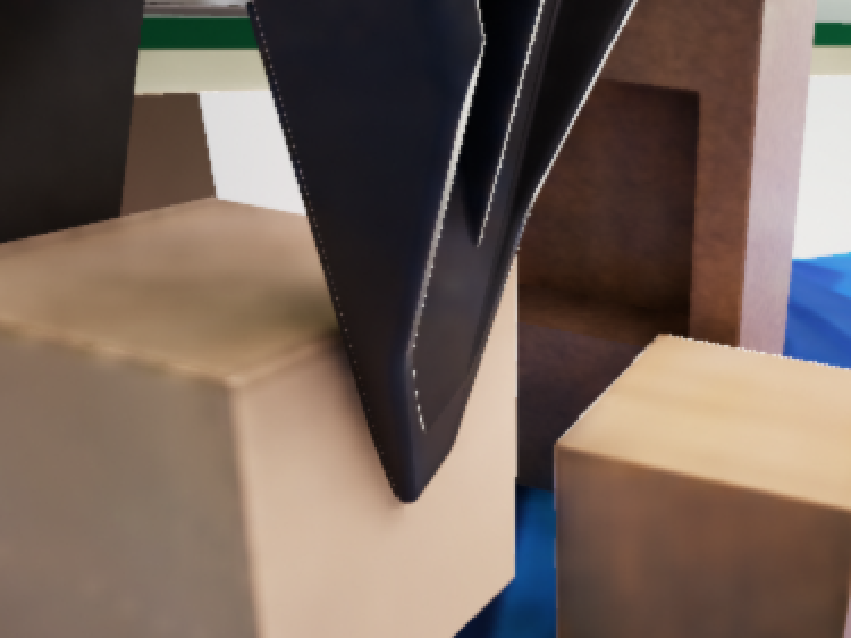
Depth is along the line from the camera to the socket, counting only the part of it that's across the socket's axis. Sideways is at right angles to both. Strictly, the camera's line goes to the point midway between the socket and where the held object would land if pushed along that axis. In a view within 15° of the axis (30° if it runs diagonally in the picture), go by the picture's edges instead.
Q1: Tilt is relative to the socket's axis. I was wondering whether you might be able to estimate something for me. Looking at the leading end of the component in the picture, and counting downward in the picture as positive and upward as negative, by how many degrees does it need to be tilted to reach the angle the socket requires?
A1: -3.6°
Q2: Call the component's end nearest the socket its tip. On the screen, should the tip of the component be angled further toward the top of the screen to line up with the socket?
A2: Yes
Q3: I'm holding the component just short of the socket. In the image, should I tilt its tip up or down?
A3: Up
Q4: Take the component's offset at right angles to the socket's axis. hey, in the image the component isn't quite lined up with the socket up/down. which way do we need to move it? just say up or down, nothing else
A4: up
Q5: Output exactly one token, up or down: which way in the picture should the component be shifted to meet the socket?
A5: up
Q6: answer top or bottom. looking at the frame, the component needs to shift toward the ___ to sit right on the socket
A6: top
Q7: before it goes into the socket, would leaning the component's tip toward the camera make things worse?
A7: no
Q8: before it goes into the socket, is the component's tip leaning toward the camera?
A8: no
